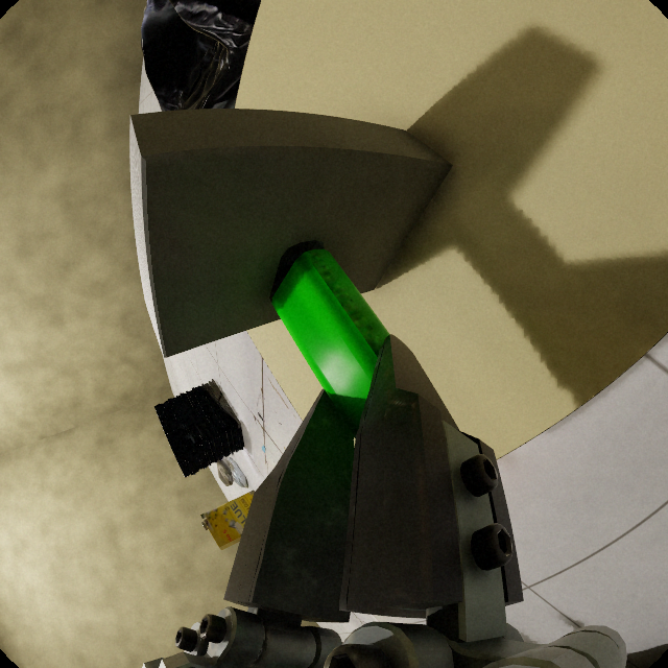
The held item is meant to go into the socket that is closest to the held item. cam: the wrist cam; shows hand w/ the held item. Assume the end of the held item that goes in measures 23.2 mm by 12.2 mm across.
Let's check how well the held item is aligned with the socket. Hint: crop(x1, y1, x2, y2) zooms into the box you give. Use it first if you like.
crop(170, 250, 440, 520)
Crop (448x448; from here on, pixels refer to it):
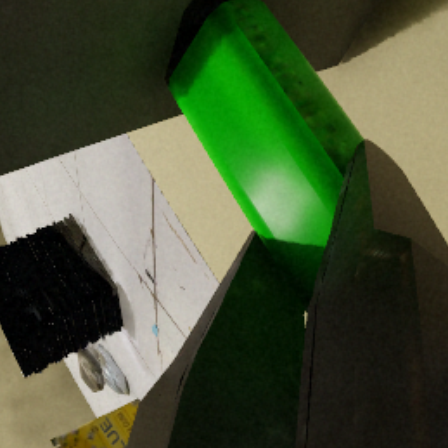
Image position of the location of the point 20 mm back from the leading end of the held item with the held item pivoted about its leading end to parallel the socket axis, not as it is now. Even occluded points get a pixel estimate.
(277, 136)
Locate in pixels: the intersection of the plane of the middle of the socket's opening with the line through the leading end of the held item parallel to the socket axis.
(205, 33)
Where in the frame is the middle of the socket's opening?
(208, 38)
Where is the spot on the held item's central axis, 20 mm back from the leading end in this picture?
(276, 138)
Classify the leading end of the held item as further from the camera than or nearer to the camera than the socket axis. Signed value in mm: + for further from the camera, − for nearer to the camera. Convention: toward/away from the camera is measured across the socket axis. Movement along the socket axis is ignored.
-2.2
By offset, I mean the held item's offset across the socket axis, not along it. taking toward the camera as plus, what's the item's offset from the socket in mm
+2.2 mm
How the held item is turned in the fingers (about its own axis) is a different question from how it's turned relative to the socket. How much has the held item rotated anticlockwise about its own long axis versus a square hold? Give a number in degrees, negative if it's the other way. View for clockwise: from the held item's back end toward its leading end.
11
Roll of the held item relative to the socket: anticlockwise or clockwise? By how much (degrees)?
clockwise, 13°
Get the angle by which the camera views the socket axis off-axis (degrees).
58°
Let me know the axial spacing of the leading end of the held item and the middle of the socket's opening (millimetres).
3.3 mm
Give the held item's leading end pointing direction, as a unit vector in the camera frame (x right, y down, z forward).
[-0.54, -0.80, 0.28]
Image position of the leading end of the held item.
(214, 46)
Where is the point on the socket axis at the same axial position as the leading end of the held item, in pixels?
(217, 51)
